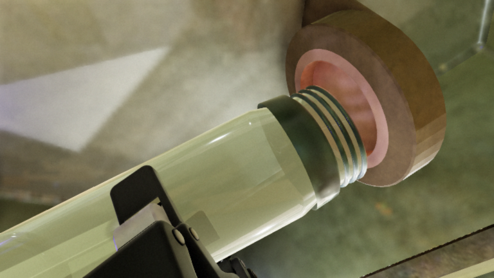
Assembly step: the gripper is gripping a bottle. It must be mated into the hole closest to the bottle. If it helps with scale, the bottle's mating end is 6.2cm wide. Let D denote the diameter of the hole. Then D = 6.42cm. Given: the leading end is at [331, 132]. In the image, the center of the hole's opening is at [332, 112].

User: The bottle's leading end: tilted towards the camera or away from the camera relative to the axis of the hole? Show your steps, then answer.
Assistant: If it were straight, the bottle would be seen about 63° from end-on
It's seen about 68° from end-on
Its back end leans 68 - 63 = 5° away from the camera, so its leading end points towards the camera
=> towards
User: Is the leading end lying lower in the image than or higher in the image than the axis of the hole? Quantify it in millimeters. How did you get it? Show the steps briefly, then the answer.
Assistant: Leading end at [331, 132], hole at [332, 112]
Gap along the axis ≈ 6.0 mm
Pushed straight in, it lands at [339, 127]
Its miss has a component of 16.6 px down in the image
Scale that way ≈ 1.66 px/mm
Offset = 16.6 / 1.66 = 10.0 mm
=> lower, 10.0 mm
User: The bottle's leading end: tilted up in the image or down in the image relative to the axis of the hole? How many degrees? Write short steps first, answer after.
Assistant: Leading end at [331, 132]
50 mm back along its center line: [257, 169]
If it were straight, that would be at [260, 173]
The difference has a component of 4.0 px up in the image
At about 1.74 px/mm, that's 4.0 / 1.74 = 2.3 mm
Its back end leans asin(2.3 / 50) = 3° that way, so its leading end points down in the image
=> down, 3 degrees
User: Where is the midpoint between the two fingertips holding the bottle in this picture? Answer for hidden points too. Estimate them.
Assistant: [163, 197]
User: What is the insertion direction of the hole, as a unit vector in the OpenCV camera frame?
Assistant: [0.87, -0.47, 0.16]
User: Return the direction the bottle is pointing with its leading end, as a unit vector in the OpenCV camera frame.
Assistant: [0.89, -0.45, 0.07]
